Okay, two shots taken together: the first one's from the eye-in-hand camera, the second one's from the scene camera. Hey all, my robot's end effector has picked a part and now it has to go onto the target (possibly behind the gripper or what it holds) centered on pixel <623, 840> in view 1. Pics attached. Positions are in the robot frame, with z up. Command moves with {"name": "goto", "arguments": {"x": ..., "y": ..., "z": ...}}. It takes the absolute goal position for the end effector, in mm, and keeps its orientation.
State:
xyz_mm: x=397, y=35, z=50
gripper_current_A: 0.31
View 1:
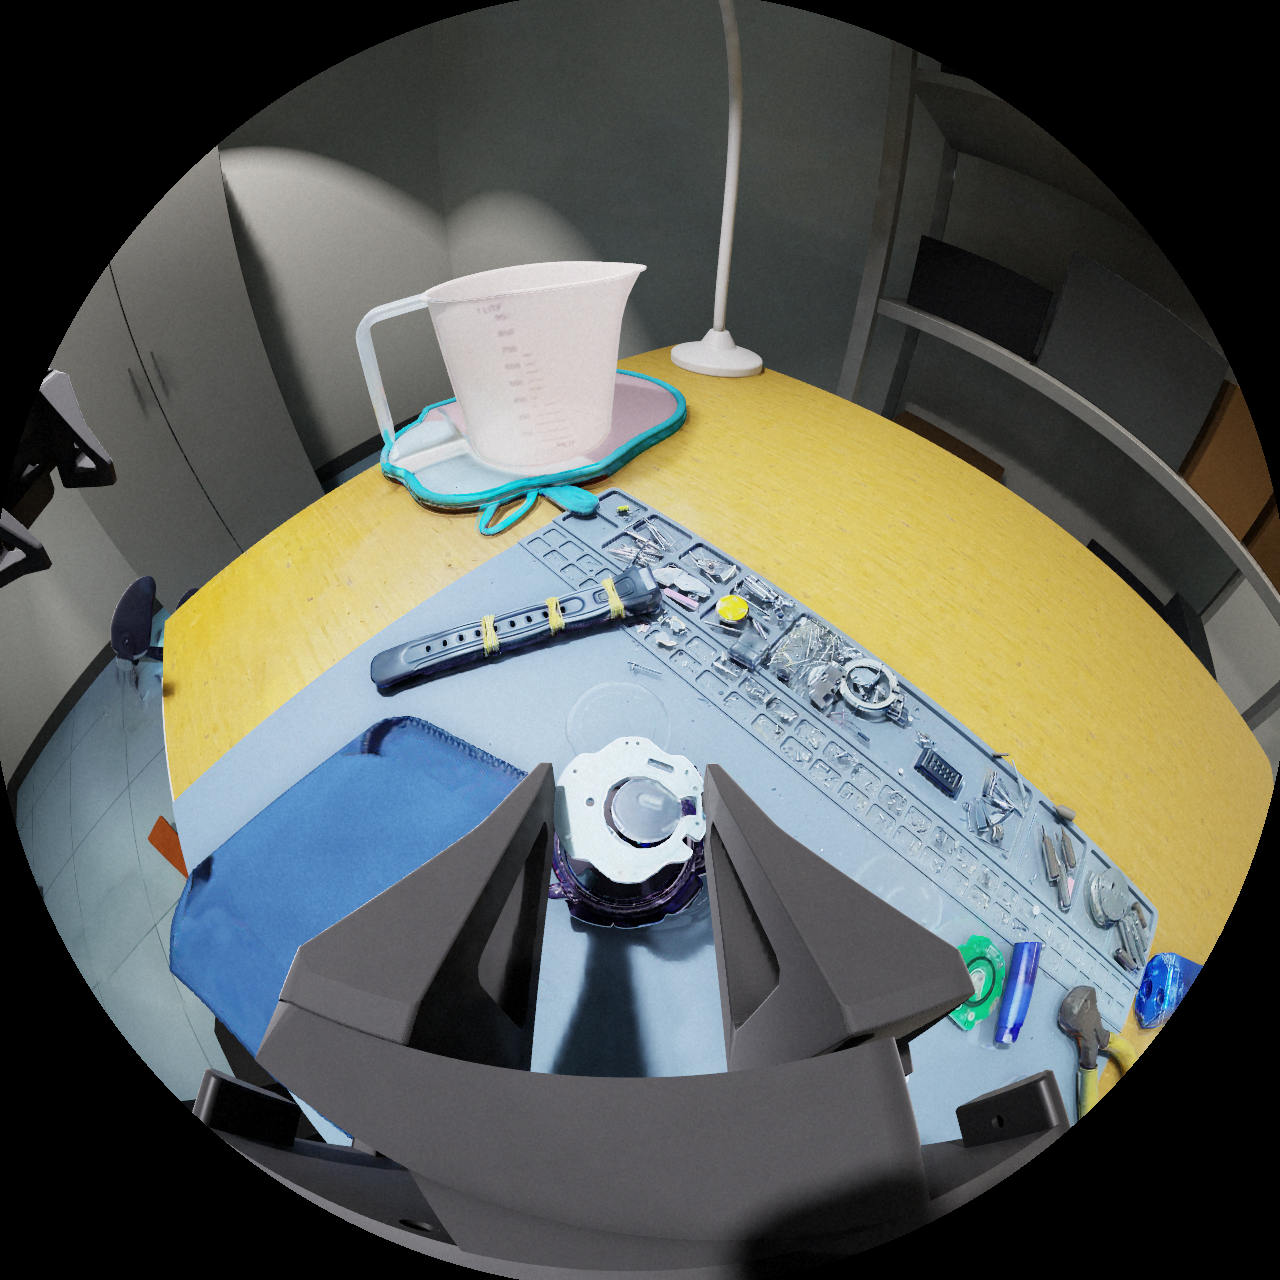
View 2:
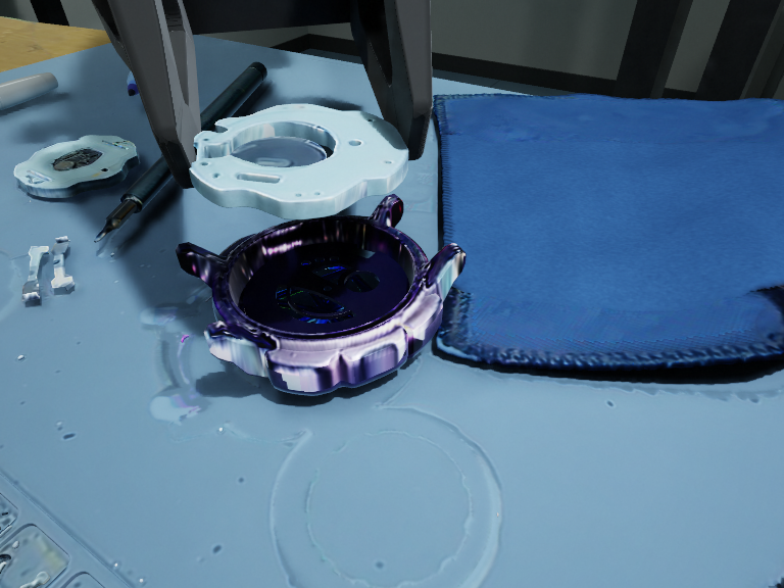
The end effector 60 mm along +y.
{"name": "goto", "arguments": {"x": 397, "y": 95, "z": 50}}
